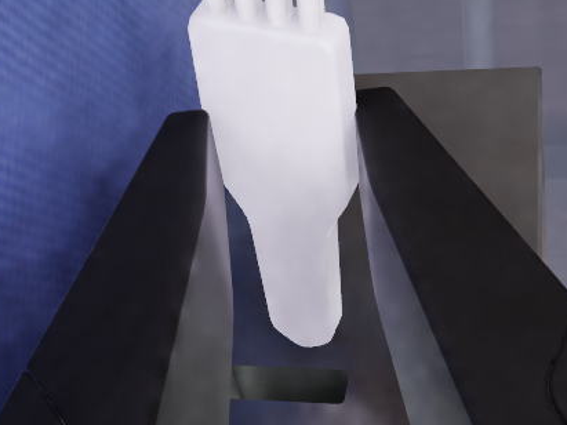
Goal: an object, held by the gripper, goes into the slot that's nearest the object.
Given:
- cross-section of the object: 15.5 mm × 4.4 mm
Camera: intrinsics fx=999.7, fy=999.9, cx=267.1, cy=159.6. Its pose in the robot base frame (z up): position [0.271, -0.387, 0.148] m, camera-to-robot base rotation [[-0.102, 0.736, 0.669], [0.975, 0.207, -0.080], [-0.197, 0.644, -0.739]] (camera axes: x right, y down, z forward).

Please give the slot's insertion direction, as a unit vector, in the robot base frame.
[0.96, 0.30, 0.00]
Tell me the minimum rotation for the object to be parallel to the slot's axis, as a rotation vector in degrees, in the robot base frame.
[2, -5, 6]
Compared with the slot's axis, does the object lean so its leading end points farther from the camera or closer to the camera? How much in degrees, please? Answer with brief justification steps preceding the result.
If it were straight, the object would be seen about 42° from end-on
It's seen about 35° from end-on
Its back end leans 42 - 35 = 7° closer to the camera, so its leading end points farther from the camera
Answer: 7° farther
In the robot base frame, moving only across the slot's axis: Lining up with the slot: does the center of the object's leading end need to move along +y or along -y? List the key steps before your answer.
Move right ≈ -4.6 mm, along [-0.27, 0.88, -0.38]
Move farther from the camera ≈ 0.8 mm, along [0.11, -0.36, -0.93]
y: -4.6 × 0.88 + 0.8 × -0.36 = -4.3 mm
Answer: -y
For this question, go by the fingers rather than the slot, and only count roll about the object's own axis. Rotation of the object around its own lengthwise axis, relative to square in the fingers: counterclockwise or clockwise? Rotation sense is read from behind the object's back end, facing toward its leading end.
Clockwise
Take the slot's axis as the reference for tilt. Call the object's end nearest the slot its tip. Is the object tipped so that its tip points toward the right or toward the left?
Its tip points toward the left.
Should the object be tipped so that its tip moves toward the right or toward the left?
Its tip should move toward the right.
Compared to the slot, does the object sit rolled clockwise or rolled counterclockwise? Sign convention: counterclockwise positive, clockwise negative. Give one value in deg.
-12
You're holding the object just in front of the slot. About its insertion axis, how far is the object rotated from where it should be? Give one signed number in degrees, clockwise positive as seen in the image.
+12°
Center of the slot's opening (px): [284, 384]
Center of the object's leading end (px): [308, 334]
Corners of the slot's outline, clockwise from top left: [229, 365], [349, 370], [343, 404], [219, 398]
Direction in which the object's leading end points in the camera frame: [0.11, 0.70, 0.71]
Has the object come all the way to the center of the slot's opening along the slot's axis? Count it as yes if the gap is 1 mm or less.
No
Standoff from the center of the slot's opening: 8.9 mm
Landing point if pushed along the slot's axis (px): [320, 379]
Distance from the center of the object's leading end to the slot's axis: 4.7 mm
